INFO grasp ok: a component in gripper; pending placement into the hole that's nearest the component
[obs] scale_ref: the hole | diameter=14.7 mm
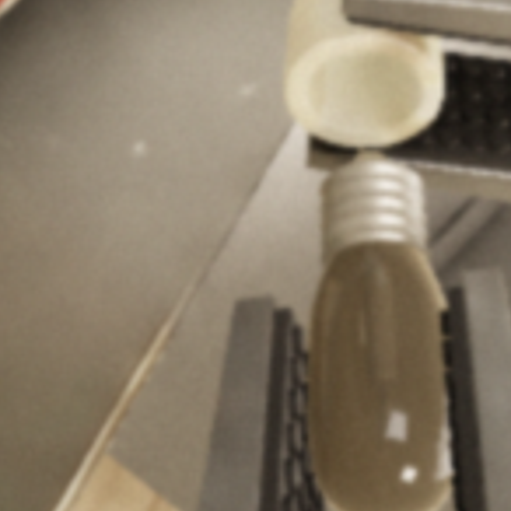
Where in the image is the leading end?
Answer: (369, 157)
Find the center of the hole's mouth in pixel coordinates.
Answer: (363, 95)
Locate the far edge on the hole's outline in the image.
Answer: (363, 135)
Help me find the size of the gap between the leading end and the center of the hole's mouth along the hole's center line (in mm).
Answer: 3.6 mm
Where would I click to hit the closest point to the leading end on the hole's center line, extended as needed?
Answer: (363, 115)
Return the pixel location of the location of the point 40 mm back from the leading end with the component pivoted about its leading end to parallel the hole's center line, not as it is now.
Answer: (369, 445)
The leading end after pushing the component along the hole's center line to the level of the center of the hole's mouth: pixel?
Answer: (369, 137)
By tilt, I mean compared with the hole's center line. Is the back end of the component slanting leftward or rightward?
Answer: It slants rightward.
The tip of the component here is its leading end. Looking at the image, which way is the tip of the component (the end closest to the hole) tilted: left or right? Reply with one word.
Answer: left
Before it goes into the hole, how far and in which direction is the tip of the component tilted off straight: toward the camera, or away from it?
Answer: 9° toward the camera
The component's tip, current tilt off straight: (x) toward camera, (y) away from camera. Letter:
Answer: x
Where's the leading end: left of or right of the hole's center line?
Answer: Right
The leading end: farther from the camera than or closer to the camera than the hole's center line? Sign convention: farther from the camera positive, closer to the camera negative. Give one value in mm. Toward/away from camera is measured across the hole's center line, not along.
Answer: 8.1
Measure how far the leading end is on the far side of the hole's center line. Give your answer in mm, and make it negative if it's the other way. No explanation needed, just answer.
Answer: 8.1
